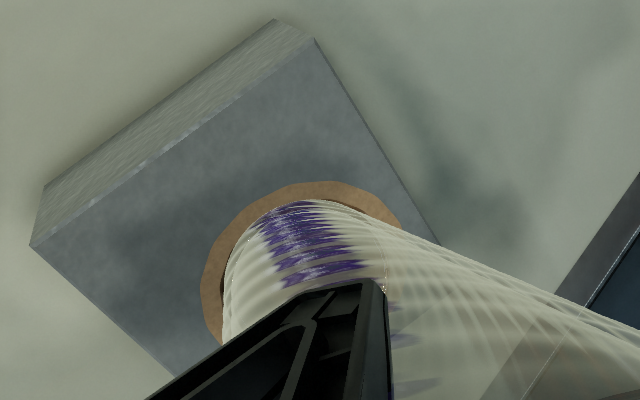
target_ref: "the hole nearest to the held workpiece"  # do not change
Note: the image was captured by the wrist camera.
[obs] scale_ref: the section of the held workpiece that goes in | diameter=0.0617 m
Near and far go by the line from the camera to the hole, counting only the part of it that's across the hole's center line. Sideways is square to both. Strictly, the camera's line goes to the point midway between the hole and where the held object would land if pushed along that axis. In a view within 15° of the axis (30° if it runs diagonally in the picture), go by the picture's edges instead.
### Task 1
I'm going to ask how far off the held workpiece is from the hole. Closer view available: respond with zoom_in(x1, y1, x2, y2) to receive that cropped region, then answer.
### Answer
zoom_in(100, 90, 410, 400)
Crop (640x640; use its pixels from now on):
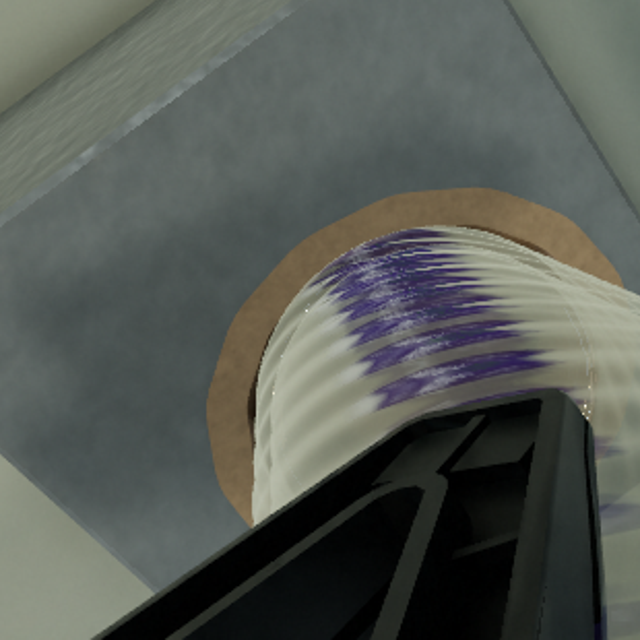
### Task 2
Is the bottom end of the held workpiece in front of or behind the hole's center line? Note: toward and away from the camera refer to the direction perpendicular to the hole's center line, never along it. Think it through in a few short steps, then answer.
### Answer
Leading end at x=430, y=394, hole at x=432, y=396
Gap along the axis ≈ 5.6 mm
Pushed straight in, it lands at x=421, y=378
Its miss has a component of 22.0 px toward the viewer
Scale that way ≈ 4.89 px/mm
Offset = 22.0 / 4.89 = 4.5 mm
Answer: in front
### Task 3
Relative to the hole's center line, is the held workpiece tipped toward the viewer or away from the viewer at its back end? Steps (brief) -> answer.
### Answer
If it were straight, the held workpiece would be seen about 35° from end-on
It's seen about 23° from end-on
Its back end leans 35 - 23 = 12° toward the viewer, so its leading end points away from the viewer
Answer: toward
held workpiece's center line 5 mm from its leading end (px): x=437, y=404
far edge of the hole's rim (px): x=505, y=519
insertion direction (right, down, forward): [-0.31, -0.38, 0.87]
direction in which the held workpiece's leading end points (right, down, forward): [-0.23, -0.20, 0.95]
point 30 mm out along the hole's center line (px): x=492, y=496
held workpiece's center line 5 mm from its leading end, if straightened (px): x=439, y=409
